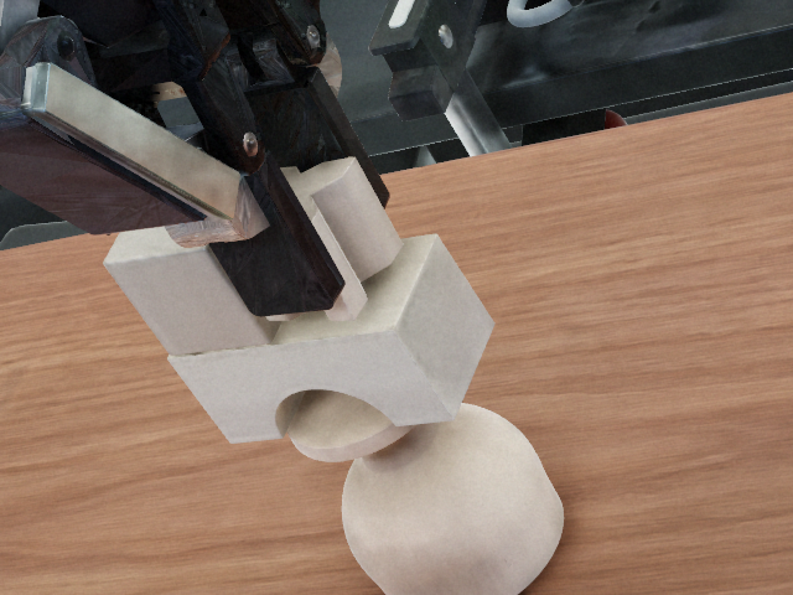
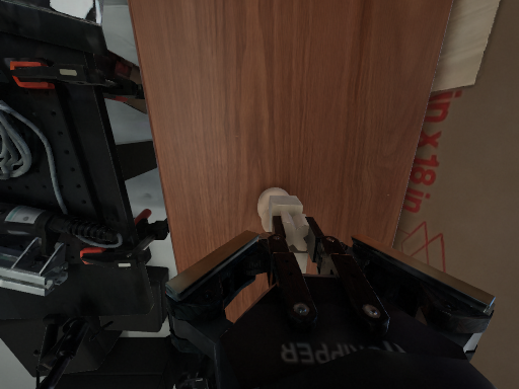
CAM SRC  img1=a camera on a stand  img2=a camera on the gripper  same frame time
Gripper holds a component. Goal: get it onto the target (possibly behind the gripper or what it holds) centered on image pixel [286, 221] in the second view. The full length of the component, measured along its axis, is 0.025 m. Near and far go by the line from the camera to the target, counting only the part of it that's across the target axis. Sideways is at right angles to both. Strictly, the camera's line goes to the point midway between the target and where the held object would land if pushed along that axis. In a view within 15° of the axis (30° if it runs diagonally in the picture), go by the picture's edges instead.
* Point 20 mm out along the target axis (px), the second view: [290, 232]
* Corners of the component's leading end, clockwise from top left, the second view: [279, 210], [305, 213], [300, 237], [275, 233]
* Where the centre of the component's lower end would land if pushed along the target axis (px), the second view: [289, 221]
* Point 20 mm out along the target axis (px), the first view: [305, 222]
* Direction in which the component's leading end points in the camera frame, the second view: [0.02, -0.28, 0.96]
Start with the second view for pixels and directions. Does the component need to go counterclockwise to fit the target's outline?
Yes
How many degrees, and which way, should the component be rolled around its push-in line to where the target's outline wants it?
6° counterclockwise.
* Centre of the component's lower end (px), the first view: [335, 283]
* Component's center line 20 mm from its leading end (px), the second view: [293, 234]
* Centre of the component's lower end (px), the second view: [290, 223]
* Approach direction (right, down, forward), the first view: [0.46, 0.70, 0.55]
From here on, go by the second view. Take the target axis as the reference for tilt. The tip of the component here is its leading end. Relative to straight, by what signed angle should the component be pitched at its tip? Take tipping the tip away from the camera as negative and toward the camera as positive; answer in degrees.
+3°
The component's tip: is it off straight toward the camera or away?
Away, by 3°.
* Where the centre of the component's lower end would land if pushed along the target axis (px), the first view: [346, 298]
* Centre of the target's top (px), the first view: [349, 289]
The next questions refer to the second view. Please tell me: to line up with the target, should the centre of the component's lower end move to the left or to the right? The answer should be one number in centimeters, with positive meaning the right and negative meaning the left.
-0.28
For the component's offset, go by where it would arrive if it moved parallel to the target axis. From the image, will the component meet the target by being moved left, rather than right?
Yes
